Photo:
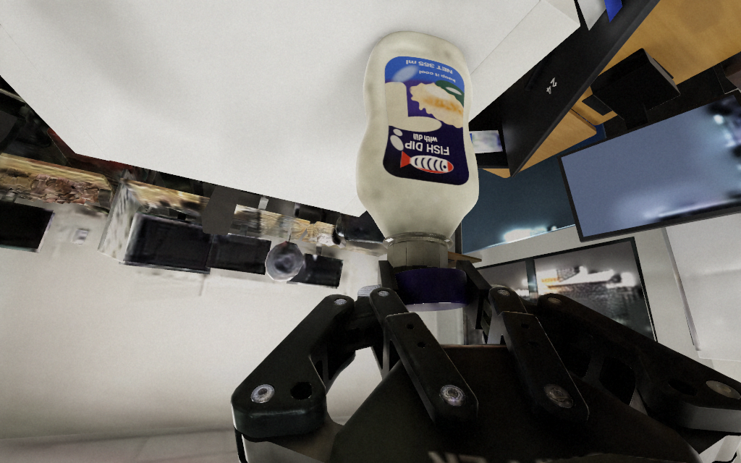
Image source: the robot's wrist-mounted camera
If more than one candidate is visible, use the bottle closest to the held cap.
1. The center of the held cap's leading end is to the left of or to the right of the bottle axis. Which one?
Right
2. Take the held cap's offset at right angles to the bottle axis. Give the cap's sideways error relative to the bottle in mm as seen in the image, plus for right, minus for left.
+5.4 mm
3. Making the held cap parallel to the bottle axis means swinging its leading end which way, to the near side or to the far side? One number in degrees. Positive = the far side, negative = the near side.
-1
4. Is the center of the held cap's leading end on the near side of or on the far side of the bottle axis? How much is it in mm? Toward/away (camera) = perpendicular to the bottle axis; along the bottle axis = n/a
Unclear from this view: probably between 12.0 mm to the near side and 0.0 mm. I'd look again from closer, or from another side.
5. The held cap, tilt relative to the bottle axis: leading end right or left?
Left
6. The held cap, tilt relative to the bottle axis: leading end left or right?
Left
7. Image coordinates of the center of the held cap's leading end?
(426, 276)
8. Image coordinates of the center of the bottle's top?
(417, 272)
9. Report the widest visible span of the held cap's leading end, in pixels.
76 px
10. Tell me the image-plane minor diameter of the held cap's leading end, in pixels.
16 px
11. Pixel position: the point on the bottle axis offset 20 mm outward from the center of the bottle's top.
(416, 308)
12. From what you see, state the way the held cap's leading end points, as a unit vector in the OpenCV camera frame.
[-0.01, -0.93, 0.36]
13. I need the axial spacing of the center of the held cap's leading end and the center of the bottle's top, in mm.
3.2 mm
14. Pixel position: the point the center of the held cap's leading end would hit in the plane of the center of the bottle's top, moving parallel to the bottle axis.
(426, 270)
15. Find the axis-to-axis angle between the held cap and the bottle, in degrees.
5 degrees
